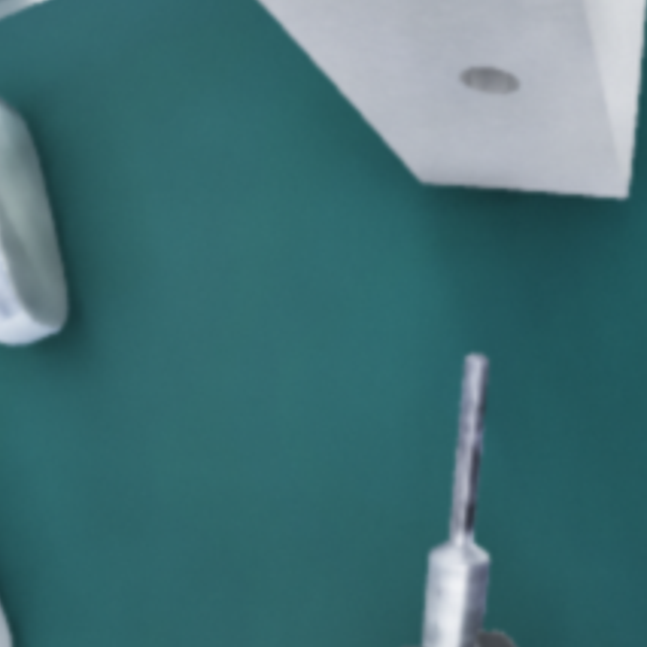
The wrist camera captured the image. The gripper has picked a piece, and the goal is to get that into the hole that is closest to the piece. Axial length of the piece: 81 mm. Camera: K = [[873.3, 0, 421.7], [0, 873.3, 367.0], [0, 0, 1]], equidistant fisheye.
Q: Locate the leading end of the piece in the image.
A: (477, 354)
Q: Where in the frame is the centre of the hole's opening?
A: (489, 80)
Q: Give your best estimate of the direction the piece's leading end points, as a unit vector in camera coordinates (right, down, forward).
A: [0.08, -0.99, -0.09]
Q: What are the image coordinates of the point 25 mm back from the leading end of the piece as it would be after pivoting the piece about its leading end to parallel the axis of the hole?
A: (434, 624)
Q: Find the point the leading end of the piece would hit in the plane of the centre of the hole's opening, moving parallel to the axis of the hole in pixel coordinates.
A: (519, 69)
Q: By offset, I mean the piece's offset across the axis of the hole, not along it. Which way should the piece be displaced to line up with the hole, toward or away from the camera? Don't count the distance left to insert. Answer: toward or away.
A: away
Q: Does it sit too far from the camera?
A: No.
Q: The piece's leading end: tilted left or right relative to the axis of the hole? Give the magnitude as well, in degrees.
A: Left, 4 degrees
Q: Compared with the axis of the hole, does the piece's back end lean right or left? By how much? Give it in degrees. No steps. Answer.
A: Right, 4 degrees
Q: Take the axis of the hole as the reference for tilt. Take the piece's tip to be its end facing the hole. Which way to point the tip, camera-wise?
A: Away from the camera.
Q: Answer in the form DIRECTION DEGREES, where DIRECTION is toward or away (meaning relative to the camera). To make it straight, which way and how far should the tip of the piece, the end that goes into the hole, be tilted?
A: away 11
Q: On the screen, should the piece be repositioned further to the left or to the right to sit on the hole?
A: It should be repositioned further to the left.
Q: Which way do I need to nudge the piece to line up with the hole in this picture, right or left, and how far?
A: Left, 3 mm
